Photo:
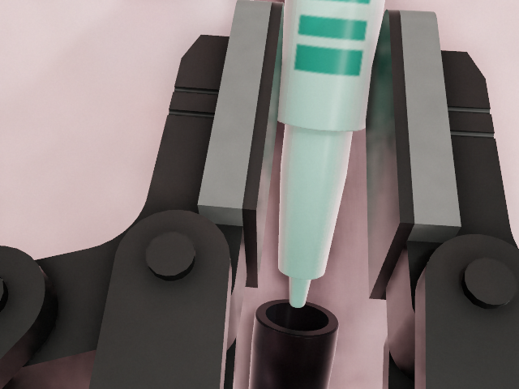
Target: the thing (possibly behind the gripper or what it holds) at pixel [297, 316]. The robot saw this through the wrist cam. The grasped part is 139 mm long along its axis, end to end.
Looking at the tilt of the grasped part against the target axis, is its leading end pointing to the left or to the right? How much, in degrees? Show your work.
Leading end at (296, 305)
50 mm back along its center line: (329, 44)
If it were straight, that would be at (330, 44)
The difference has a component of 1.5 px to the left
At about 5.8 px/mm, that's 1.5 / 5.8 = 0.3 mm
Its back end leans asin(0.3 / 50) = 0° that way
Final answer: 0°
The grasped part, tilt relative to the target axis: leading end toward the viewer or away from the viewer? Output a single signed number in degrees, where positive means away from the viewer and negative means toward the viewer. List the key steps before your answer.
If it were straight, the grasped part would be seen about 66° from end-on
It's seen about 61° from end-on
Its back end leans 66 - 61 = 5° toward the viewer, so its leading end points away from the viewer
Final answer: 5
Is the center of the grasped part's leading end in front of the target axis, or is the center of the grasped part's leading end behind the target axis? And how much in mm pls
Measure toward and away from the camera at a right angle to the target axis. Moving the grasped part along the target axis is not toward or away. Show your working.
Leading end at (296, 305), target at (297, 316)
Gap along the axis ≈ 0.8 mm
Pushed straight in, it lands at (296, 309)
Its miss has a component of 6.6 px away from the viewer
Scale that way ≈ 2.16 px/mm
Offset = 6.6 / 2.16 = 3.1 mm
Final answer: Behind, 3.1 mm
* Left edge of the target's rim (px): (265, 311)
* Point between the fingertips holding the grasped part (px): (327, 84)
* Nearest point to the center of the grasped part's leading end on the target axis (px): (297, 312)
